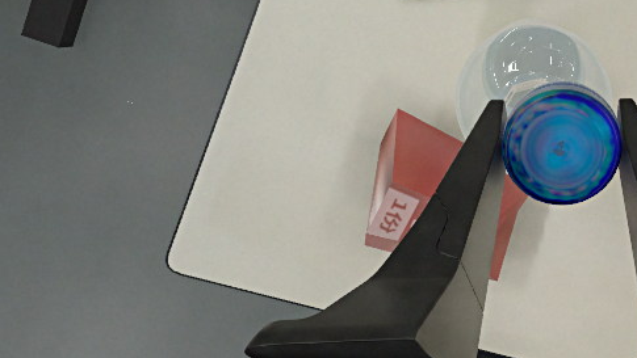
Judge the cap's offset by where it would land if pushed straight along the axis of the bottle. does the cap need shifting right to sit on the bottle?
no

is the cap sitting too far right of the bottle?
yes

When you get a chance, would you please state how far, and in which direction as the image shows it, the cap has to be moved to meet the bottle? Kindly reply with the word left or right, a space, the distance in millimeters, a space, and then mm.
left 7 mm

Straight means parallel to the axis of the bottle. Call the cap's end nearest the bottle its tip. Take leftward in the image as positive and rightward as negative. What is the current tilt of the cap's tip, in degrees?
-4°

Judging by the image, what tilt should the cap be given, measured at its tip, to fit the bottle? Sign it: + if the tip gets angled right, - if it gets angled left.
-4°

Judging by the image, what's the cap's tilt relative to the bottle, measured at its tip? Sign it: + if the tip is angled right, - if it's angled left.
4°

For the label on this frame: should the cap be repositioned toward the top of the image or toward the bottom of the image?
Bottom

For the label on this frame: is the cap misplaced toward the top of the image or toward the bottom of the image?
Top
